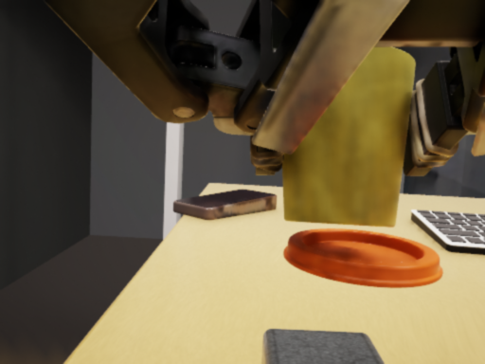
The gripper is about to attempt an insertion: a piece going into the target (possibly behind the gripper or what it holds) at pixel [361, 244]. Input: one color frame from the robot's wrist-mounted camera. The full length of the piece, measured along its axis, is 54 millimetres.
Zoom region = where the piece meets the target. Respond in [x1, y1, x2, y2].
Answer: [210, 70, 480, 340]
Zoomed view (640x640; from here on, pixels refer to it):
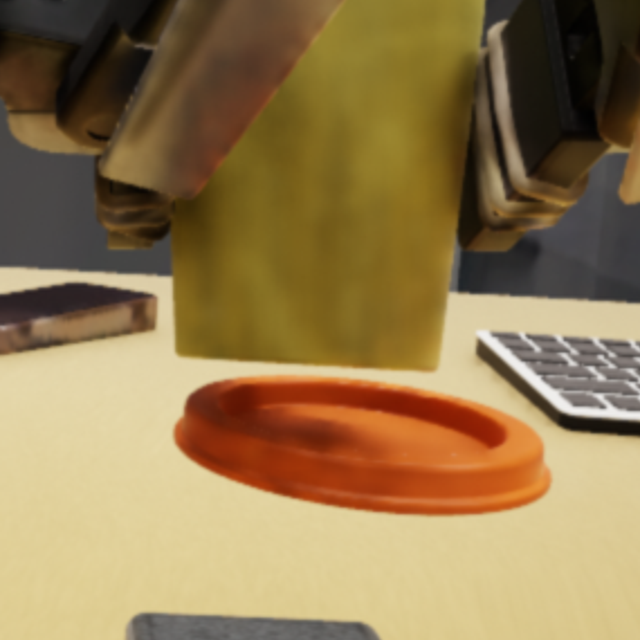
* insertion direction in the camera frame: [-0.05, 0.99, 0.12]
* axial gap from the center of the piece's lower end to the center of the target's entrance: 7 mm
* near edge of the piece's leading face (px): [298, 364]
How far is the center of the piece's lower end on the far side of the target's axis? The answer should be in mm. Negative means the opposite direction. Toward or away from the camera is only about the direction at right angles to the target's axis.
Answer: -4
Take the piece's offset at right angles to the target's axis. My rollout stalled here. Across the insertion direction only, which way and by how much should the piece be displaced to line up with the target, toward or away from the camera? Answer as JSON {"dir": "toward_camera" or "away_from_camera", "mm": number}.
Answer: {"dir": "away_from_camera", "mm": 4}
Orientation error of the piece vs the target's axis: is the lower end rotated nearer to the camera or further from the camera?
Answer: nearer
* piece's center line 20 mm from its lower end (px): [310, 223]
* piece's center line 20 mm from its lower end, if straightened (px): [315, 223]
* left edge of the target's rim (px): [220, 399]
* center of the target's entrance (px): [359, 414]
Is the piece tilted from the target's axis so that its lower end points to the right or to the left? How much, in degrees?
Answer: right, 2 deg
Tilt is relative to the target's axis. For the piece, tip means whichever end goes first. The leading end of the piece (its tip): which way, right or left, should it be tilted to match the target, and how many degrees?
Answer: Left, 2°
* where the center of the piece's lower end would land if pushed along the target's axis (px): [299, 413]
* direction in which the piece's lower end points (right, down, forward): [-0.06, 1.00, -0.08]
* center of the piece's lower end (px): [303, 365]
